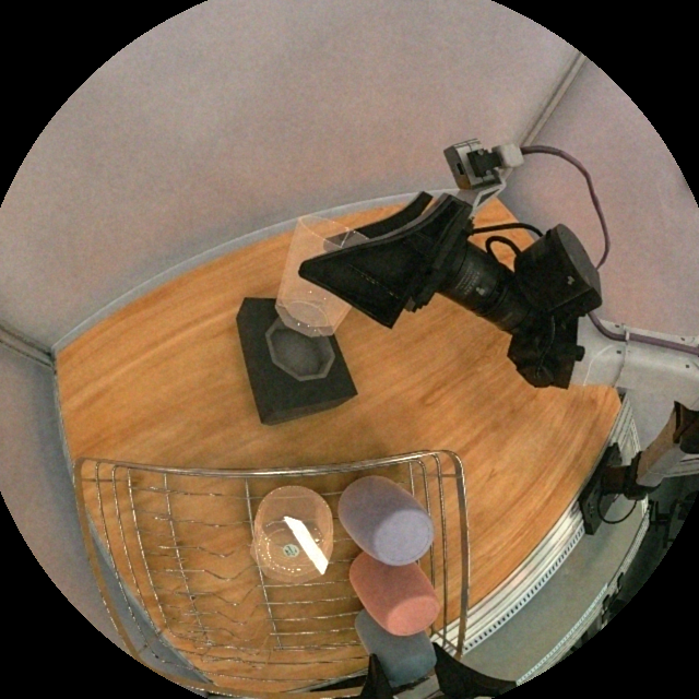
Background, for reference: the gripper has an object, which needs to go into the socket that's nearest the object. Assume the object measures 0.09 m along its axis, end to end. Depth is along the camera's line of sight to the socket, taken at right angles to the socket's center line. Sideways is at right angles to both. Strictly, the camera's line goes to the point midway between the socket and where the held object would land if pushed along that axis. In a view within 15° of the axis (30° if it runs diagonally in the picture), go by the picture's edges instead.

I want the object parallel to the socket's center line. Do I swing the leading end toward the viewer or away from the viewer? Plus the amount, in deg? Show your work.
Leading end at (306, 315)
50 mm back along its center line: (325, 273)
If it were straight, that would be at (332, 283)
The difference has a component of 5.1 px away from the viewer
At about 0.62 px/mm, that's 5.1 / 0.62 = 8.2 mm
Its tail end leans asin(8.2 / 50) = 9° that way, so its leading end points toward the viewer
=> away, 9°
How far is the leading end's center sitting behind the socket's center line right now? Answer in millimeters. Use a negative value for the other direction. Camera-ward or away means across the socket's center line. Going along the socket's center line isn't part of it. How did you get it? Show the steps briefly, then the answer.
Leading end at (306, 315), socket at (301, 345)
Gap along the axis ≈ 25.0 mm
Pushed straight in, it lands at (296, 328)
Its miss has a component of 9.5 px away from the viewer
Scale that way ≈ 0.7 px/mm
Offset = 9.5 / 0.7 = 13.6 mm
=> 13.6
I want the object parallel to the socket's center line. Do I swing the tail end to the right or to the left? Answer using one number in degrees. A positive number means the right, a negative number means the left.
13
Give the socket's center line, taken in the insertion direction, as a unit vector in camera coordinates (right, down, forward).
[-0.56, 0.48, 0.67]
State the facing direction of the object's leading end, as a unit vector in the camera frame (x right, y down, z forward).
[-0.43, 0.70, 0.57]
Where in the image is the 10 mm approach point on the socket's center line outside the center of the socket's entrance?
(306, 341)
